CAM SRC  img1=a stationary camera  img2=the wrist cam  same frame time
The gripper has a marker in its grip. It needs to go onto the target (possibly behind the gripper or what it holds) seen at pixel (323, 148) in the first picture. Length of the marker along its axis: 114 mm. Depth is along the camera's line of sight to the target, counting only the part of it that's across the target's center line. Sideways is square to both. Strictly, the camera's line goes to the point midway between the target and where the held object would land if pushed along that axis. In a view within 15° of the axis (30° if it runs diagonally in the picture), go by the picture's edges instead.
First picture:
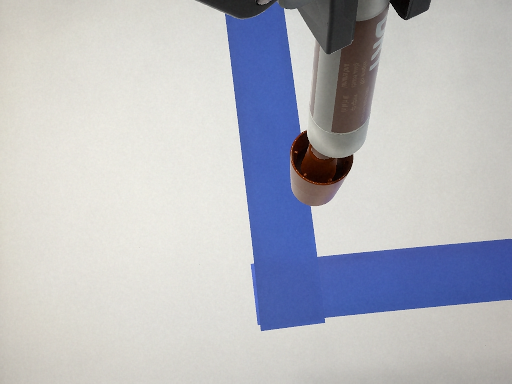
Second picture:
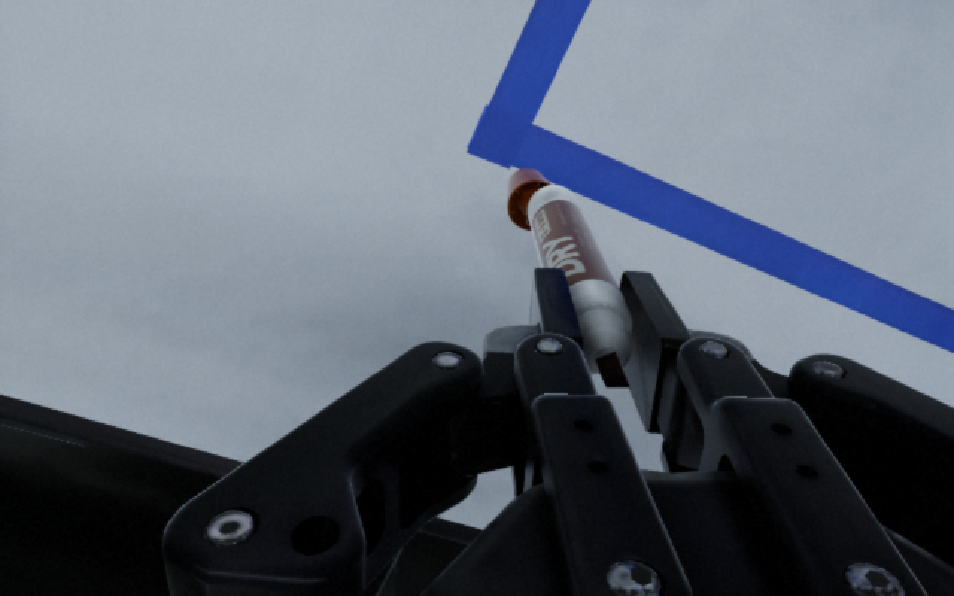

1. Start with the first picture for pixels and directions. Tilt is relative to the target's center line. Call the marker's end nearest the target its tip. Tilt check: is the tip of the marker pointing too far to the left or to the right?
right

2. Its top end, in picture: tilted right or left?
left

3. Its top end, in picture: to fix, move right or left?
right

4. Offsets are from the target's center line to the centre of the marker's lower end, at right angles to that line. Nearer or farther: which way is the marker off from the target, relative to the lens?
Farther

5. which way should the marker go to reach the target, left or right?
left
